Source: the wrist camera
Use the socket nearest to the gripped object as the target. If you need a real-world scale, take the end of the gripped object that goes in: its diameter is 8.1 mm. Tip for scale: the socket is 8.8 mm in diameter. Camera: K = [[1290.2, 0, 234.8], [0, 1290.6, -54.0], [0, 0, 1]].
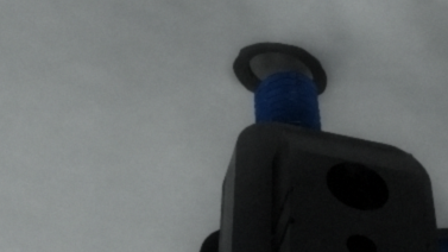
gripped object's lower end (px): x=285, y=92
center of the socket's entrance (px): x=280, y=73
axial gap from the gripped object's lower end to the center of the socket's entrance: 4.8 mm
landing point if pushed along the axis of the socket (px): x=292, y=64

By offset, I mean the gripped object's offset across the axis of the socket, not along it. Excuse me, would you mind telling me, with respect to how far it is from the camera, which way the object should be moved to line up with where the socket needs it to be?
Farther from the camera

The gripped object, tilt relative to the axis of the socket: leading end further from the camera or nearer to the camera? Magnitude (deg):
further, 13°

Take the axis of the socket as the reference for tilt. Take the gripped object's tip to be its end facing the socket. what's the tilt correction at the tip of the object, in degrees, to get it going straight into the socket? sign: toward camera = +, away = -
+13°

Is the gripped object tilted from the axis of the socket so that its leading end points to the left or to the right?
left
